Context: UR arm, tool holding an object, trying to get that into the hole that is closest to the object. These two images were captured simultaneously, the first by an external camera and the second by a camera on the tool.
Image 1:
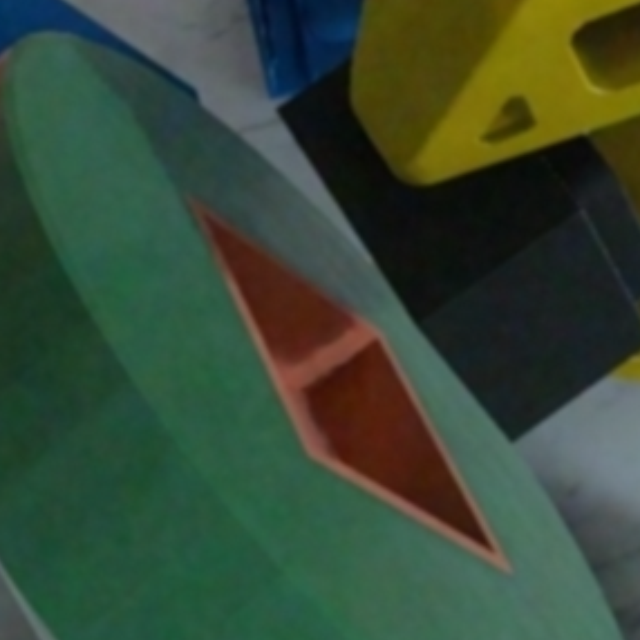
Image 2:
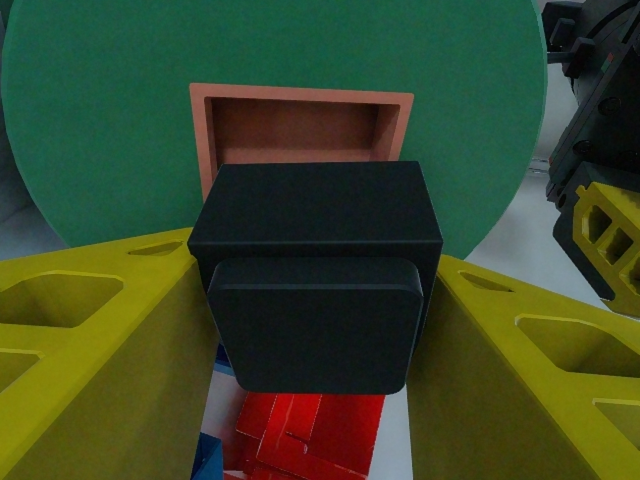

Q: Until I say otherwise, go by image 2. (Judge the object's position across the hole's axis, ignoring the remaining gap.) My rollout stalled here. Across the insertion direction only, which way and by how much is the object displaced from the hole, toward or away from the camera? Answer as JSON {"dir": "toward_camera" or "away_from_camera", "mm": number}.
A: {"dir": "away_from_camera", "mm": 4.9}
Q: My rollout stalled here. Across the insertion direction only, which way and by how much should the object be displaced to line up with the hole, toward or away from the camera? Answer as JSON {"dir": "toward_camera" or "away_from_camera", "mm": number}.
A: {"dir": "toward_camera", "mm": 4.9}
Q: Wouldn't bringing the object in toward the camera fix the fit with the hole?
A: Yes
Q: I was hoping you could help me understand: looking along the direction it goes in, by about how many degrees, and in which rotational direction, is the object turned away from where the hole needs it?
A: 8° counterclockwise
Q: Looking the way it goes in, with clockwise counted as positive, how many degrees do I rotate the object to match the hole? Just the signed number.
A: +8
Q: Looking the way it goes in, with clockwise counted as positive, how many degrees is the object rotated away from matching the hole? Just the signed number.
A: -8
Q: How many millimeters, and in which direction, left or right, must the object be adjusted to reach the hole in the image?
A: 2.0 mm, left
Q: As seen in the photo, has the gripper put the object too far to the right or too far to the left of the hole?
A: It has put it too far to the right.
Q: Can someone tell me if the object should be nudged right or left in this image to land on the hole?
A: It should be nudged left.
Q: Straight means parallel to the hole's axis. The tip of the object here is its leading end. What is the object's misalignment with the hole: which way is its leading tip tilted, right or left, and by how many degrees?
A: Right, 10 degrees
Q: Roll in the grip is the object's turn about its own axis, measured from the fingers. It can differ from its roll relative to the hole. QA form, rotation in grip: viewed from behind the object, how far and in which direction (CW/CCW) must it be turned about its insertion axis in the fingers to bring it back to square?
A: 7° CW
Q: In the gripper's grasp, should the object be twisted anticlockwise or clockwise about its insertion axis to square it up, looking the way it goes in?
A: Clockwise
